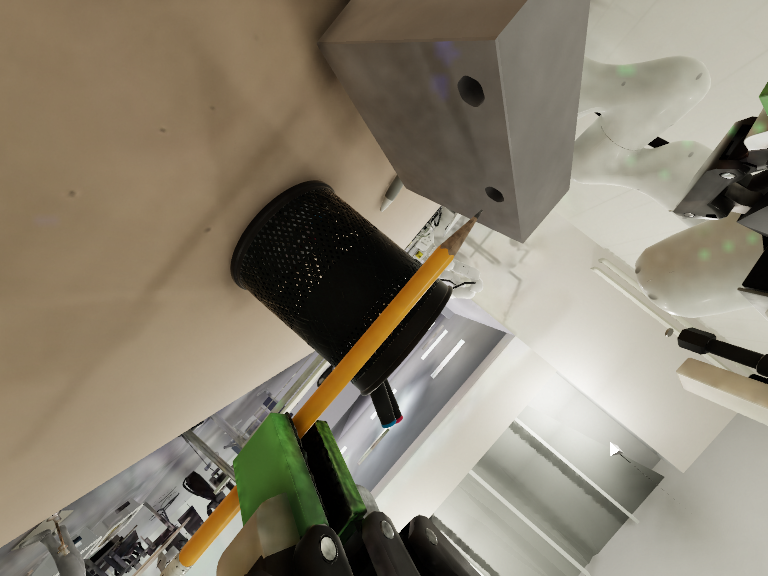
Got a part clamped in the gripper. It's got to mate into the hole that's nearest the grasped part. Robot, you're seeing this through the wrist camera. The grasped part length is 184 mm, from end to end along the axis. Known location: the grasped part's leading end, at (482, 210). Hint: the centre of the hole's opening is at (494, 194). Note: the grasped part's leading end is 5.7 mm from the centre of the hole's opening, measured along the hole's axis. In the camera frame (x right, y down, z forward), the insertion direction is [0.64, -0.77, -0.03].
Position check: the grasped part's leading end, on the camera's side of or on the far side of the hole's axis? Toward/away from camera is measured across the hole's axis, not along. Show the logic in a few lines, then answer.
Leading end at (482, 210), hole at (494, 194)
Gap along the axis ≈ 5.7 mm
Pushed straight in, it lands at (492, 197)
Its miss has a component of 3.7 px away from the camera
Scale that way ≈ 1.38 px/mm
Offset = 3.7 / 1.38 = 2.7 mm
=> far side
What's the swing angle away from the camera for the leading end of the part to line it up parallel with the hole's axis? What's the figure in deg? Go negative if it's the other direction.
0
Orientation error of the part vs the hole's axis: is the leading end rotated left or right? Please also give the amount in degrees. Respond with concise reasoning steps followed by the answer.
Leading end at (482, 210)
50 mm back along its center line: (392, 315)
If it were straight, that would be at (392, 316)
The difference has a component of 0.5 px left
At about 2.76 px/mm, that's 0.5 / 2.76 = 0.2 mm
Its back end leans asin(0.2 / 50) = 0° that way
=> 0 degrees
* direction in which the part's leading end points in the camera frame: [0.65, -0.76, -0.02]
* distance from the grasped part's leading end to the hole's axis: 2.7 mm
